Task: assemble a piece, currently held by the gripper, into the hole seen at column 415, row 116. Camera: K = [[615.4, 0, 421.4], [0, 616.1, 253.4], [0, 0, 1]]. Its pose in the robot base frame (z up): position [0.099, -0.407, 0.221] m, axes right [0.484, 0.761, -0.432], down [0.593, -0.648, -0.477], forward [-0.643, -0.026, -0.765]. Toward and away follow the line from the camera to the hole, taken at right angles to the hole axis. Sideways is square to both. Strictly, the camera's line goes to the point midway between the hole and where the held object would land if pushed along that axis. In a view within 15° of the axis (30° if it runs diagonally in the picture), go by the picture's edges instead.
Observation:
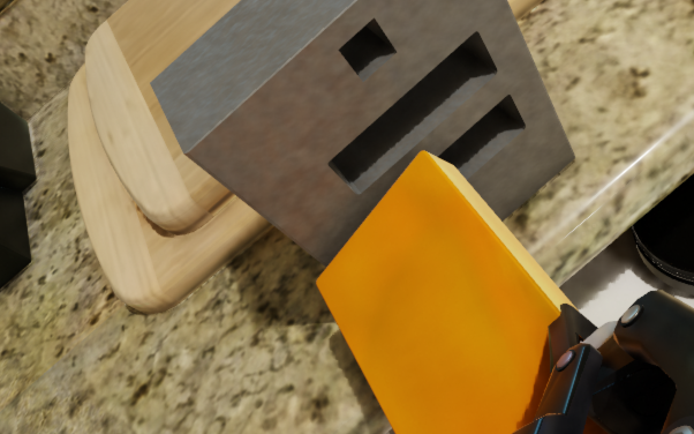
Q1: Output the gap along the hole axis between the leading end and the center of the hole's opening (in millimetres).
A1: 7.5 mm

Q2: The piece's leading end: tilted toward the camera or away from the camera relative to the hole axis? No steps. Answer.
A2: toward

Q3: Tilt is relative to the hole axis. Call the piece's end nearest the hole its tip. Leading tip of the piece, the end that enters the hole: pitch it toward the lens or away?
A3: Away

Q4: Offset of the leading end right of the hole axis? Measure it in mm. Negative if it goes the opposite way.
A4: -34.4

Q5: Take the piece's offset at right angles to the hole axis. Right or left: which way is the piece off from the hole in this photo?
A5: It's off to the left.

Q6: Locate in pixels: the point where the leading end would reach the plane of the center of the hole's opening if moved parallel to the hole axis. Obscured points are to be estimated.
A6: (373, 211)

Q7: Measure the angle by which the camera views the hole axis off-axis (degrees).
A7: 40°

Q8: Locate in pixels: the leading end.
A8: (382, 222)

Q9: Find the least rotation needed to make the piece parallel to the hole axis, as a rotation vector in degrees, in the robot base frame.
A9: [0, -7, 3]

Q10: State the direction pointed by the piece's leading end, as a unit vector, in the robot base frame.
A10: [-0.99, 0.06, 0.12]

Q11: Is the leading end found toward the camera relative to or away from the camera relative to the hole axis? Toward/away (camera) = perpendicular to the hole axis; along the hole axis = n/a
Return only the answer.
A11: away

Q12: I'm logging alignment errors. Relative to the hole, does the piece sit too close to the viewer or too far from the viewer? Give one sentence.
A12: It sits too far from the viewer.

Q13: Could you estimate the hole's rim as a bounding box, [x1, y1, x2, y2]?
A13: [326, 29, 498, 196]

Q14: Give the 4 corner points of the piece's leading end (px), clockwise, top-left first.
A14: (421, 147), (453, 163), (348, 287), (313, 280)

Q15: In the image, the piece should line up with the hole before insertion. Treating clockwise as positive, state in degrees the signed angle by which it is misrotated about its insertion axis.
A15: -18°

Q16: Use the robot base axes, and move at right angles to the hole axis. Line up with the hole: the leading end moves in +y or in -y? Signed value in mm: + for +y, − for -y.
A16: +33.4

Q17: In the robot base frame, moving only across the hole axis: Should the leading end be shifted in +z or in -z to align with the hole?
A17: +z

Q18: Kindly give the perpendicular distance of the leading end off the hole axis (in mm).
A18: 39.9 mm
